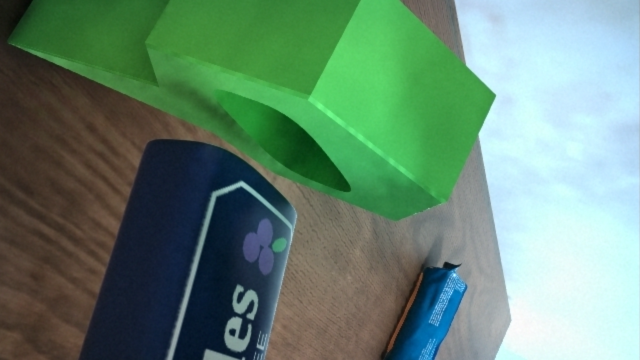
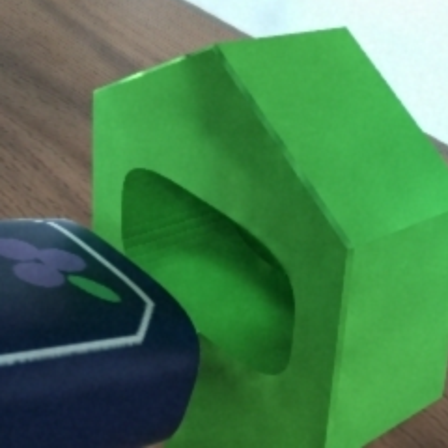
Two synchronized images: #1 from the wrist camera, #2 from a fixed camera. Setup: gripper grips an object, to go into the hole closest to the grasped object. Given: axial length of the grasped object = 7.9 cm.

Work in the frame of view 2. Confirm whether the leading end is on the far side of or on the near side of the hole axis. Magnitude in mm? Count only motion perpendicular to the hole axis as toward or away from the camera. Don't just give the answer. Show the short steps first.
View 2: leading end at [108, 323], hole at [200, 267]
View 1: leading end at [228, 181], hole at [287, 146]
Let g be the gap along the axis, d the offset away from view 2's camera, and s the offset downward in view 2
s ≈ 3.2 mm
In view 2 it looks 13.3 mm out along the axis: 0.87 g + 0.48 d - 0.01 s = 13.3
In view 1 it looks -7.0 mm across the axis (right is positive): -0.93 d - 0.37 s = -7.0
Solving: g = 11.9 mm, d = 6.3 mm
Final answer: 6.3 mm to the far side
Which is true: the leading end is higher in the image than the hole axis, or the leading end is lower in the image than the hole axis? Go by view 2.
lower
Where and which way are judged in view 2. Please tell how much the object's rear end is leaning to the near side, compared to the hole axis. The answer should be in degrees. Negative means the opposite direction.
9
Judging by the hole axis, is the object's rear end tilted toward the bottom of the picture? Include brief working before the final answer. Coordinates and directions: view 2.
Leading end at [108, 323]
10 mm back along its center line: [35, 333]
If it were straight, that would be at [33, 352]
The difference has a component of 16.5 px toward the top of the picture
At about 7.64 px/mm, that's 16.5 / 7.64 = 2.2 mm
Its rear end leans asin(2.2 / 10) = 13° that way, so its leading end points toward the bottom of the picture
Final answer: no
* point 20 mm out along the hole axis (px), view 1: [240, 234]
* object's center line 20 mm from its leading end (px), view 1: [202, 279]
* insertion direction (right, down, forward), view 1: [0.44, -0.87, 0.20]
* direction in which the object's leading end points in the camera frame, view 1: [0.20, -0.93, 0.32]
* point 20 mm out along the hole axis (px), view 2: [59, 316]
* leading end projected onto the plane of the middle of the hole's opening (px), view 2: [186, 295]
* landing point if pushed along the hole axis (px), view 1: [256, 130]
